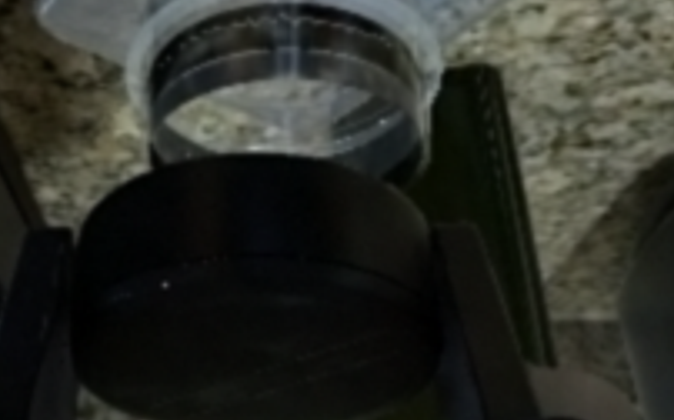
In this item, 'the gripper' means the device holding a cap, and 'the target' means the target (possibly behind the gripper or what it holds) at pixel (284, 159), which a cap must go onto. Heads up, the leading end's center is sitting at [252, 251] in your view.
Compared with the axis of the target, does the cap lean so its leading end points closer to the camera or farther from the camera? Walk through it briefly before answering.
If it were straight, the cap would be seen about 64° from end-on
It's seen about 60° from end-on
Its back end leans 64 - 60 = 4° closer to the camera, so its leading end points farther from the camera
Answer: farther
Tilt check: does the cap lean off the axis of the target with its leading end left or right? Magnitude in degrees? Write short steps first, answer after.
Leading end at [252, 251]
10 mm back along its center line: [253, 310]
If it were straight, that would be at [253, 312]
The difference has a component of 0.8 px right
At about 6.65 px/mm, that's 0.8 / 6.65 = 0.1 mm
Its back end leans asin(0.1 / 10) = 1° that way, so its leading end points left
Answer: 1° left
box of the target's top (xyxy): [139, 72, 432, 227]
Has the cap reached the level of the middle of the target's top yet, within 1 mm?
no
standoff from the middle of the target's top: 17.5 mm
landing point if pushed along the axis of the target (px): [251, 156]
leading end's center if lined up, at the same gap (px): [287, 254]
